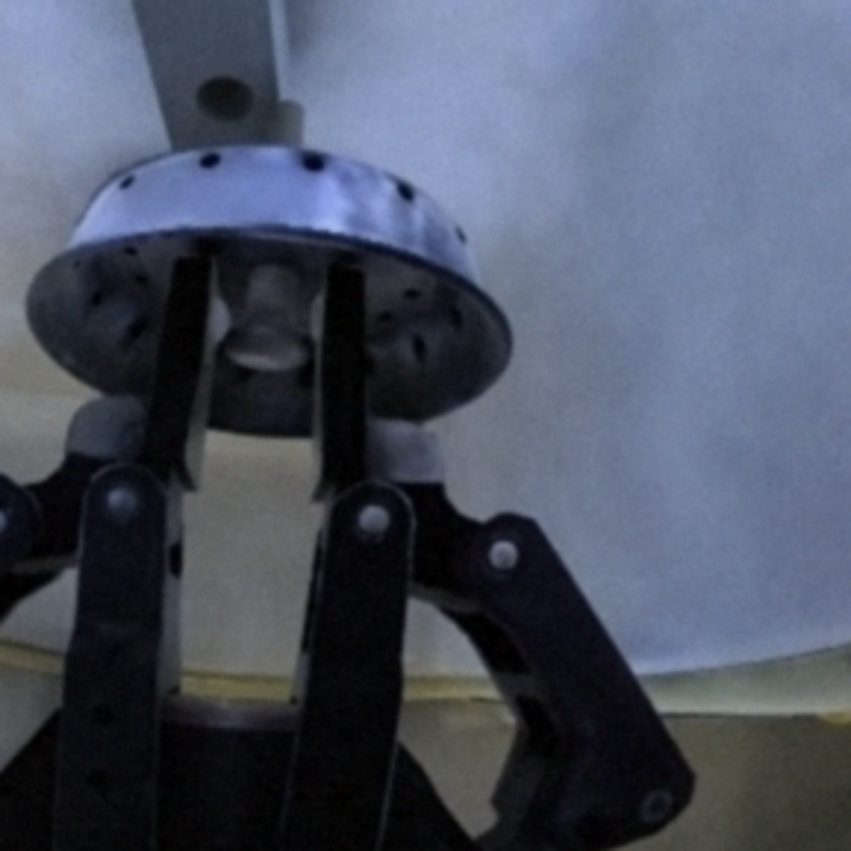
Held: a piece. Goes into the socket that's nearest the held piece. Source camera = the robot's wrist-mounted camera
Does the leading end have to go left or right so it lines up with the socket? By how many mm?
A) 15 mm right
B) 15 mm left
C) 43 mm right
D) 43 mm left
B

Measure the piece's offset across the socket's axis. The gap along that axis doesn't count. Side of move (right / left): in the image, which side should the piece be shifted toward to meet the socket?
Left

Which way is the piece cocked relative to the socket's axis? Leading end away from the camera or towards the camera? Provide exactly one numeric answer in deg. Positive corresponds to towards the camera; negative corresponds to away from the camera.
1

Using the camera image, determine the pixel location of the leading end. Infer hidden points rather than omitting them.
(289, 109)

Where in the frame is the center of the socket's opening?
(225, 99)

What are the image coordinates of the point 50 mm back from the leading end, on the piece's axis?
(270, 307)

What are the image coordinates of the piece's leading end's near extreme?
(290, 96)

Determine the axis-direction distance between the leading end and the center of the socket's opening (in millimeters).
2 mm

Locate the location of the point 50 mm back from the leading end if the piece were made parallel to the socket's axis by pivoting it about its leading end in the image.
(280, 305)

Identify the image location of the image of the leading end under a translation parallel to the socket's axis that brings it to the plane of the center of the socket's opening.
(289, 102)

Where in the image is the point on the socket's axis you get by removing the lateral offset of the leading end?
(224, 106)
